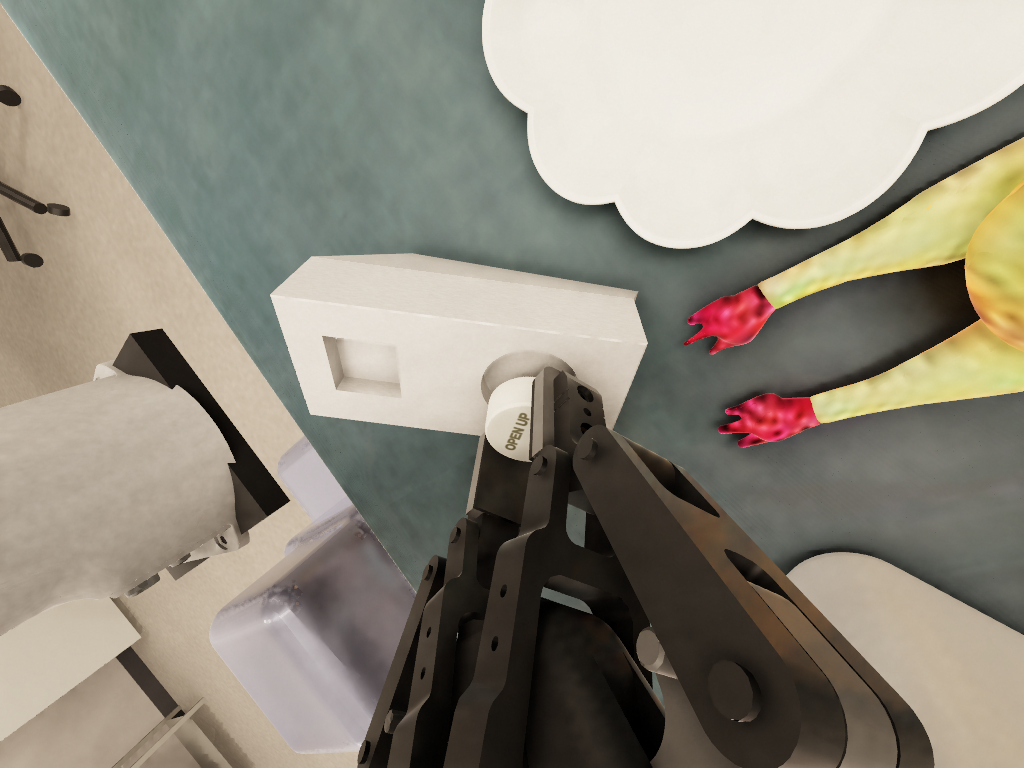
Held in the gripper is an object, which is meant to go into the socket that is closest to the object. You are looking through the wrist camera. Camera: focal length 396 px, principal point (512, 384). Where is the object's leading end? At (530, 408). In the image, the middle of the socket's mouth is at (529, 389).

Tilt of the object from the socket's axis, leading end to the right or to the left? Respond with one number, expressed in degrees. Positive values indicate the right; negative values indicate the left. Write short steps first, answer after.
Leading end at (530, 408)
10 mm back along its center line: (528, 427)
If it were straight, that would be at (529, 427)
The difference has a component of 0.5 px to the left
At about 2.77 px/mm, that's 0.5 / 2.77 = 0.2 mm
Its back end leans asin(0.2 / 10) = 1° that way, so its leading end points to the right
So: 1
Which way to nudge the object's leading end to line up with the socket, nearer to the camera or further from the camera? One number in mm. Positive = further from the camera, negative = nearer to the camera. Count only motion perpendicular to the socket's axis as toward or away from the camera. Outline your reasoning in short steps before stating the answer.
Leading end at (530, 408), socket at (529, 389)
Gap along the axis ≈ 3.4 mm
Pushed straight in, it lands at (530, 402)
Its miss has a component of 12.0 px further from the camera
Scale that way ≈ 1.92 px/mm
Offset = 12.0 / 1.92 = 6.2 mm
So: -6.2
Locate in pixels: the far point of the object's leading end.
(528, 435)
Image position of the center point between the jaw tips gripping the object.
(533, 425)
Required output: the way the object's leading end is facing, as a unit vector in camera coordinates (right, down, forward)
[0.09, -0.66, 0.75]
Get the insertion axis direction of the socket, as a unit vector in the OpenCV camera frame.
[0.07, -0.66, 0.75]
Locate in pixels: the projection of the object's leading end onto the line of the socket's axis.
(529, 395)
